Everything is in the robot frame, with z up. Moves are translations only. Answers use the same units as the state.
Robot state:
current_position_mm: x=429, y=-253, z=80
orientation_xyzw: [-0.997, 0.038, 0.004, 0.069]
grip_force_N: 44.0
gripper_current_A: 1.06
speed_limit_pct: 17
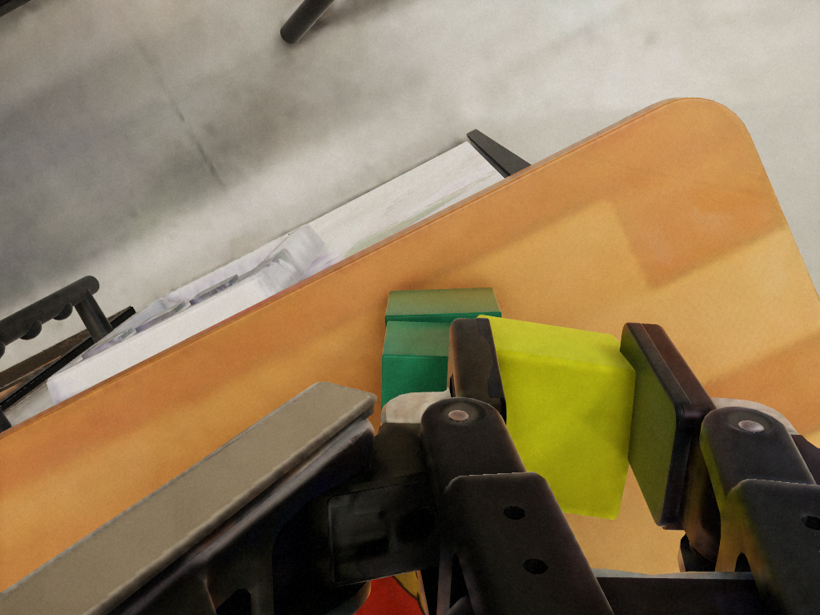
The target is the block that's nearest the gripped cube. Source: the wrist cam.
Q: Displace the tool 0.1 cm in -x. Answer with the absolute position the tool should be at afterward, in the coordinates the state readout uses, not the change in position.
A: x=428, y=-253, z=80
